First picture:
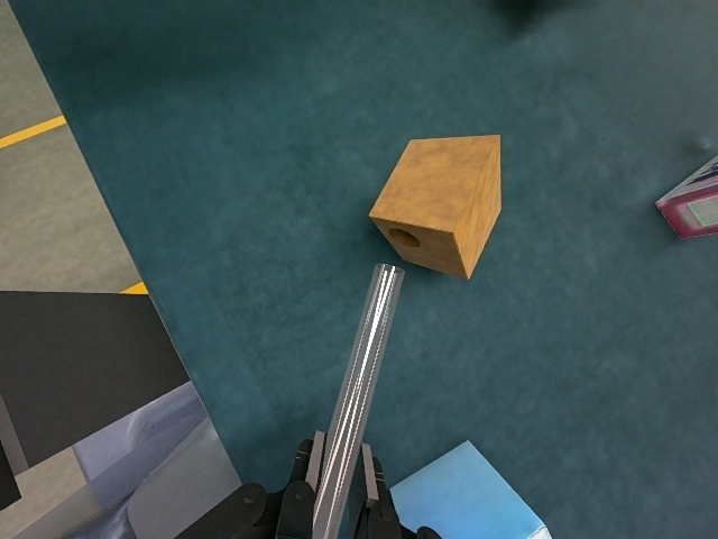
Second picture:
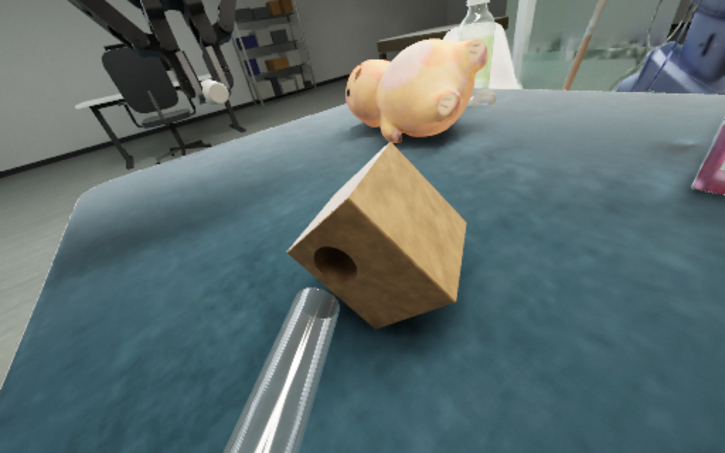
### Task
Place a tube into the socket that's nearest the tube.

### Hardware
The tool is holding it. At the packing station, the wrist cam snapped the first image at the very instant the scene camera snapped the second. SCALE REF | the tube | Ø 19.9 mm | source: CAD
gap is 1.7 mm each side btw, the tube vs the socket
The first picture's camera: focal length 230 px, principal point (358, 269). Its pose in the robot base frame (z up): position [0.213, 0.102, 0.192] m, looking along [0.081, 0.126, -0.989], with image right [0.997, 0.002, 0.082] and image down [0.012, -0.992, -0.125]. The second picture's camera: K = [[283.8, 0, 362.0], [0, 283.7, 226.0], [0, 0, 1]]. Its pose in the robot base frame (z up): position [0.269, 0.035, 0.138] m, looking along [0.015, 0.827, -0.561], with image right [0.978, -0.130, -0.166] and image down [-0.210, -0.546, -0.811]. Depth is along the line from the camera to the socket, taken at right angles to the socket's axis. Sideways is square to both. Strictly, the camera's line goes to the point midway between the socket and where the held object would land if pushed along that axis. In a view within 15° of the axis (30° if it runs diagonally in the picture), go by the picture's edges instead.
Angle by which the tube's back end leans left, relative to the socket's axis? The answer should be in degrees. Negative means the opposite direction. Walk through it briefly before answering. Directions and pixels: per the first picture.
Leading end at (390, 268)
50 mm back along its center line: (369, 345)
If it were straight, that would be at (353, 338)
The difference has a component of 16.9 px right
At about 1.64 px/mm, that's 16.9 / 1.64 = 10.3 mm
Its back end leans asin(10.3 / 50) = 12° that way, so its leading end points left
Final answer: -12
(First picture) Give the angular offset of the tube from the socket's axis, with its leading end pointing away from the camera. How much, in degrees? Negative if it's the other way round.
1
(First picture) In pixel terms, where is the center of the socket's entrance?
(404, 238)
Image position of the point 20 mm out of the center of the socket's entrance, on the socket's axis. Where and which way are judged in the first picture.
(390, 264)
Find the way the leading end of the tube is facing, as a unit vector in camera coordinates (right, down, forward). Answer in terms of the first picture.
[0.28, -0.94, 0.18]
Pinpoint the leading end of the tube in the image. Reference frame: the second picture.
(317, 303)
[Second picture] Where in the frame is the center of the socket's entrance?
(335, 265)
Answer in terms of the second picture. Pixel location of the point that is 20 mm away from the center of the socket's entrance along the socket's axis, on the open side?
(316, 296)
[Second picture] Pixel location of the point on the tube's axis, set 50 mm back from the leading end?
(268, 436)
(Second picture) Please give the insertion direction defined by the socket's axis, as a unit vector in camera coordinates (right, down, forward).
[0.35, -0.58, 0.74]
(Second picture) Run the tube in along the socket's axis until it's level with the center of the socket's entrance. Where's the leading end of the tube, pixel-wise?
(338, 269)
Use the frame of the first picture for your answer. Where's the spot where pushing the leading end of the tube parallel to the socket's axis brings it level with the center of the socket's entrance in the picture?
(404, 239)
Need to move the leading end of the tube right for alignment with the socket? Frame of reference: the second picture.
no
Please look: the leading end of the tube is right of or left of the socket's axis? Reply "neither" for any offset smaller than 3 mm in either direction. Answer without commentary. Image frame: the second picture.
neither
